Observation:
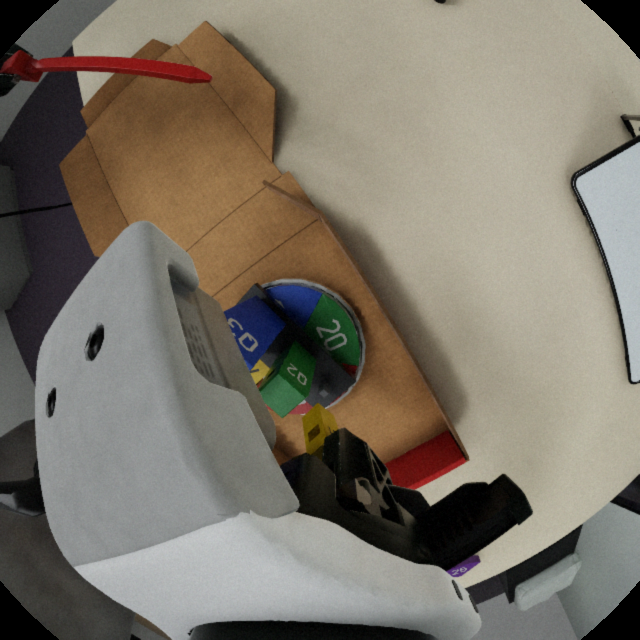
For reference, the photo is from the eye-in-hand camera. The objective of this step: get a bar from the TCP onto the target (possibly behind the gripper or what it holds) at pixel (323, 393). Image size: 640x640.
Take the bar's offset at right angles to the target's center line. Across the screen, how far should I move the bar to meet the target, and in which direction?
1.7 mm to the right
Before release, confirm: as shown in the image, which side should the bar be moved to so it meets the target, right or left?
Right
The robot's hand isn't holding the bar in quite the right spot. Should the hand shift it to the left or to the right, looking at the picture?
It should shift it to the right.
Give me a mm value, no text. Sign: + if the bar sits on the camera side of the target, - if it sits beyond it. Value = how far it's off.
2.3
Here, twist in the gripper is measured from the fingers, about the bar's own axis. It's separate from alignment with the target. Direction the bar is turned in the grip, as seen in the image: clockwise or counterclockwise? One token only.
counterclockwise
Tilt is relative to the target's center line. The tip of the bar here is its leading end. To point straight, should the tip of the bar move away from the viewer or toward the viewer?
toward
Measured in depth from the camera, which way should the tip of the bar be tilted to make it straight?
Toward the camera
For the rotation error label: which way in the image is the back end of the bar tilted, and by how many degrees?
Right, 10°
